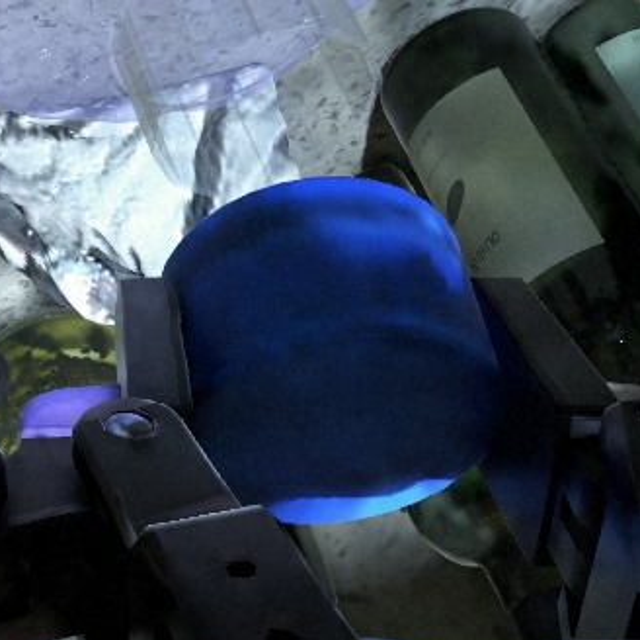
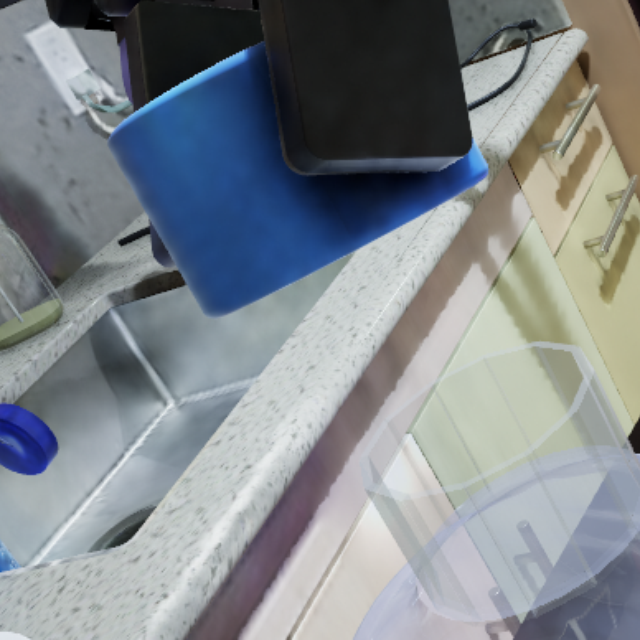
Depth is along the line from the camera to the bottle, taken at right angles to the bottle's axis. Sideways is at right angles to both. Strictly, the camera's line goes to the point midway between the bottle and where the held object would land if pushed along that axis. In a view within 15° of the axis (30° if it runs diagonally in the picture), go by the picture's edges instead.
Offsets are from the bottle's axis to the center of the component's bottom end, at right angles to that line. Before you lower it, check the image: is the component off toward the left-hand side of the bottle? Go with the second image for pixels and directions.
Yes
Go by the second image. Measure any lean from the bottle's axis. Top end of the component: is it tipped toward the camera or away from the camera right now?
away
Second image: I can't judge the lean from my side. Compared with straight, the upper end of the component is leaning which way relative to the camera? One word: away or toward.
away
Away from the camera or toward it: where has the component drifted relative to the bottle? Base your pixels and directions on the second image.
Away from it
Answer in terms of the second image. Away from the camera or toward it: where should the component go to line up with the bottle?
Toward it
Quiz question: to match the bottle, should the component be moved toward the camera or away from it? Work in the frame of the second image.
Toward it
